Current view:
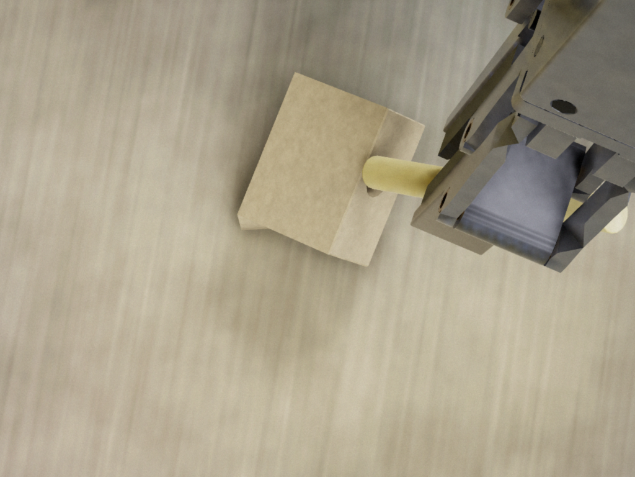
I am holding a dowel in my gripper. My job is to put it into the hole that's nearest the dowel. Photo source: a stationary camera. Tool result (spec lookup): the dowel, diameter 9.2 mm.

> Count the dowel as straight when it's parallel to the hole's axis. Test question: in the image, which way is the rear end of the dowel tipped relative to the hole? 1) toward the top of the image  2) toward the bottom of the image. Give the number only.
1
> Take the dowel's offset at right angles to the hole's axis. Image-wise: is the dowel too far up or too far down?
Too far up
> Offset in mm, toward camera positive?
8.1 mm
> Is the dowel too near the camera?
Yes
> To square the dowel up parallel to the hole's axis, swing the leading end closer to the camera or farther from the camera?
closer
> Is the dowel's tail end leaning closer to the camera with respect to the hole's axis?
yes
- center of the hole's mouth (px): [378, 178]
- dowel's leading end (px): [374, 172]
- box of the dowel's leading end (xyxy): [361, 155, 386, 188]
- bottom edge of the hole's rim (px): [371, 197]
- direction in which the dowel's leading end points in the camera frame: [-0.62, -0.14, 0.77]
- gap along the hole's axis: 2.6 mm
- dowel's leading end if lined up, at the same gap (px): [385, 181]
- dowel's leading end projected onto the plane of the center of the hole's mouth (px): [366, 169]
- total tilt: 21°
